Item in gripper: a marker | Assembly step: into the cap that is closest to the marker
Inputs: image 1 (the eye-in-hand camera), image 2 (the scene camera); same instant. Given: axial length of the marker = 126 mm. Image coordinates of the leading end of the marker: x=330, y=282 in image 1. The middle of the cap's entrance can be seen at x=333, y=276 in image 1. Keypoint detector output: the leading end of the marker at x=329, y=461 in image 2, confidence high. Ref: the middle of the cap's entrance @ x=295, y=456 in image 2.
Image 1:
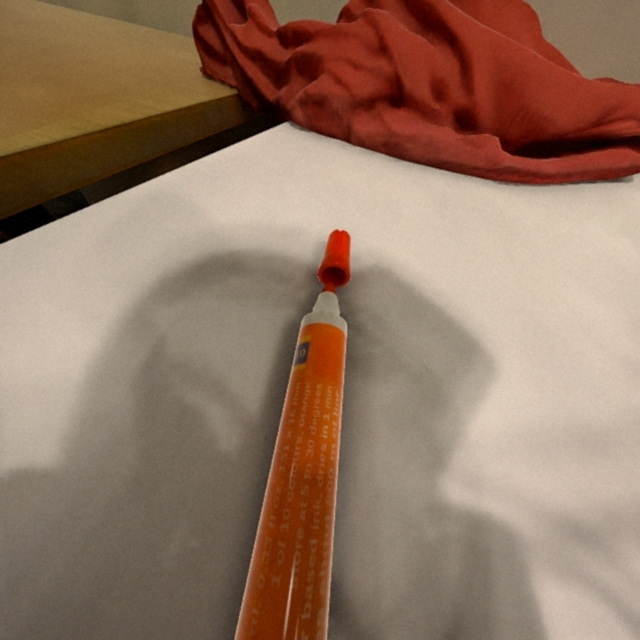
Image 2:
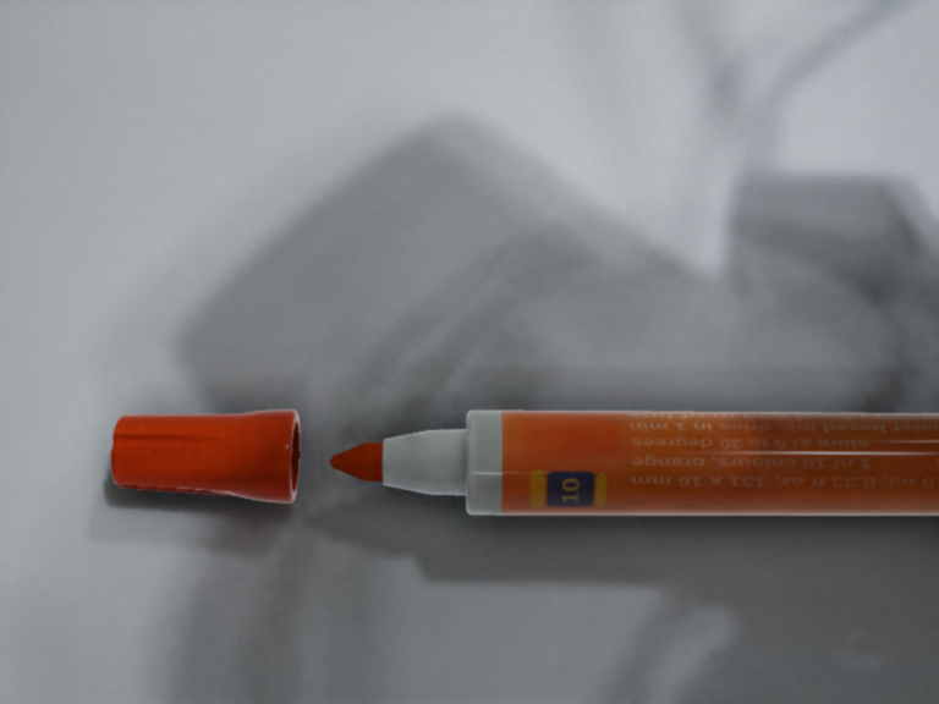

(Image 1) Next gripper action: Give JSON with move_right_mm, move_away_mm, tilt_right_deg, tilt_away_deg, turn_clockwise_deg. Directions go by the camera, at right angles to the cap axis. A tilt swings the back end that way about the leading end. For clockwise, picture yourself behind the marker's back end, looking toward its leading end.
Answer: {"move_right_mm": 1.2, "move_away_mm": 1.5, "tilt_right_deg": -1, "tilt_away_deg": 2, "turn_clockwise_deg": 0}
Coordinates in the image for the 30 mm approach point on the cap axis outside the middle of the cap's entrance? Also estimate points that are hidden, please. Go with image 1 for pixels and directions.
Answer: x=325, y=334
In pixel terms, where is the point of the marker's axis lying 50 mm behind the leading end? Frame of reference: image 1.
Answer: x=313, y=404
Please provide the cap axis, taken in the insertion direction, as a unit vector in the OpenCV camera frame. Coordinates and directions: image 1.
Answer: [0.14, -0.81, 0.57]
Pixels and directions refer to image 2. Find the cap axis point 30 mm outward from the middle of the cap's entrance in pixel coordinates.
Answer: x=484, y=461
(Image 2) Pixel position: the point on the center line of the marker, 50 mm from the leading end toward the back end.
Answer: x=647, y=462
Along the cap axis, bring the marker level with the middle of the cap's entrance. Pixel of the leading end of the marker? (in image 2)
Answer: x=293, y=460
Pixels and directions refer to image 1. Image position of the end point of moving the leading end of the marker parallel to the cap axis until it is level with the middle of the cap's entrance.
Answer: x=331, y=273
